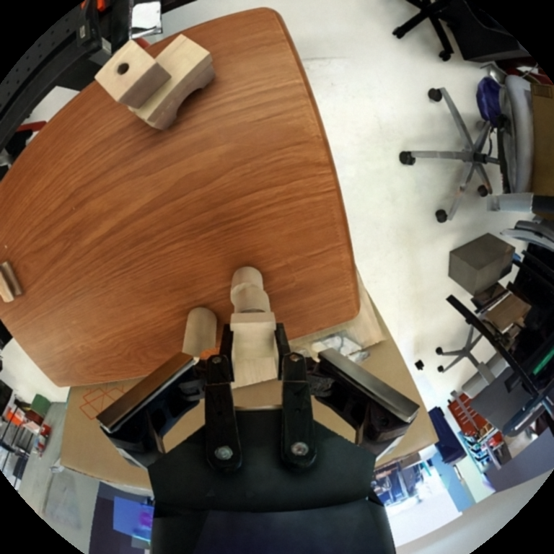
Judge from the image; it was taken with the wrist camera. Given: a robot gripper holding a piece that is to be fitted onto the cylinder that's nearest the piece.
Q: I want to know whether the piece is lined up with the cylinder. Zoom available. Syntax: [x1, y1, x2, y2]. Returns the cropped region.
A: [210, 280, 310, 380]
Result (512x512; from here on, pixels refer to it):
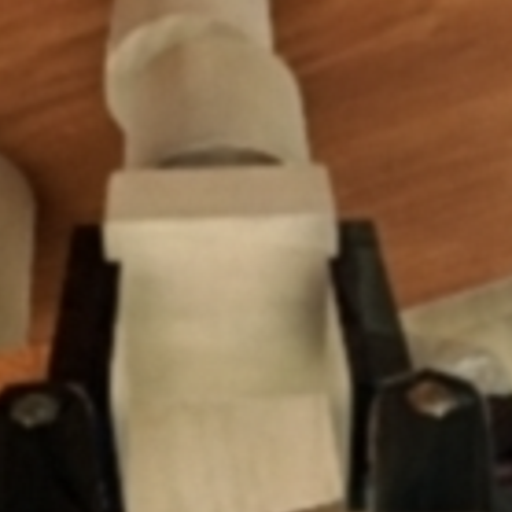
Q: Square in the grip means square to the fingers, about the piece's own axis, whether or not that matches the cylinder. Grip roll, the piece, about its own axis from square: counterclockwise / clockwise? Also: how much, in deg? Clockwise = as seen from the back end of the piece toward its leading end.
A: 1.5 deg counterclockwise
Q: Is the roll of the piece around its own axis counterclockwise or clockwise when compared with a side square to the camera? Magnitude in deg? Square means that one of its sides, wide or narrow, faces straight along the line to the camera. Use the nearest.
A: 1.1 deg counterclockwise
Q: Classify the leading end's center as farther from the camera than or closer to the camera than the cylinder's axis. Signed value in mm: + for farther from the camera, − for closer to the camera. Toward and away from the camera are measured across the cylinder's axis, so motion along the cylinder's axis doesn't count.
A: 0
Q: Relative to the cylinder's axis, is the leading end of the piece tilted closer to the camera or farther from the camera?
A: Farther
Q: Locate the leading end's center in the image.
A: (222, 256)
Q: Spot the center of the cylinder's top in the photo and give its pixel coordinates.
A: (220, 223)
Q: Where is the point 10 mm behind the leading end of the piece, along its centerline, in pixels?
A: (223, 295)
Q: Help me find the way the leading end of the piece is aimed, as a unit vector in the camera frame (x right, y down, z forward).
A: [-0.11, -0.31, 0.94]
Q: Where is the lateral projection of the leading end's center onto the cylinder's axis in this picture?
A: (221, 257)
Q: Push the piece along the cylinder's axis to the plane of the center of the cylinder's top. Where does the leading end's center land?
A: (221, 222)
